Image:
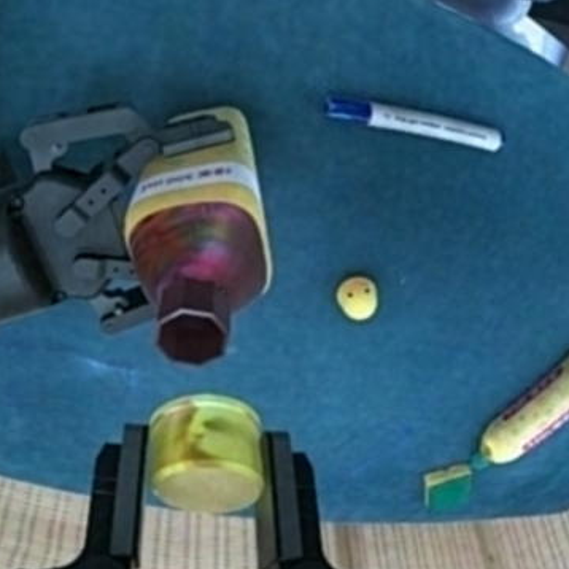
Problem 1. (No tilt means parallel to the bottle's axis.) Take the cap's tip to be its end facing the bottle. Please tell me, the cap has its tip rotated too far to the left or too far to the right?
Too far to the left.
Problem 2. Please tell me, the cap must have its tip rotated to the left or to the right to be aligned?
To the right.
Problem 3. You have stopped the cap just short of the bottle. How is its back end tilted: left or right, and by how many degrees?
Right, 2.4°
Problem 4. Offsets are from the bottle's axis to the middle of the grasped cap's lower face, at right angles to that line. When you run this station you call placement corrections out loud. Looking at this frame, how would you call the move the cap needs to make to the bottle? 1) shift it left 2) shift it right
1
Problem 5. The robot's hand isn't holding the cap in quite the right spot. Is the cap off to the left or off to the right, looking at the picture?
It's off to the right.
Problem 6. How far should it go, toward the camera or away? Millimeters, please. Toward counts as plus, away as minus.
+3 mm
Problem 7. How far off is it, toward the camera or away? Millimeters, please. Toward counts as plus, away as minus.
-3 mm
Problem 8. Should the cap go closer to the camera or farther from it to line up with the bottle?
Closer
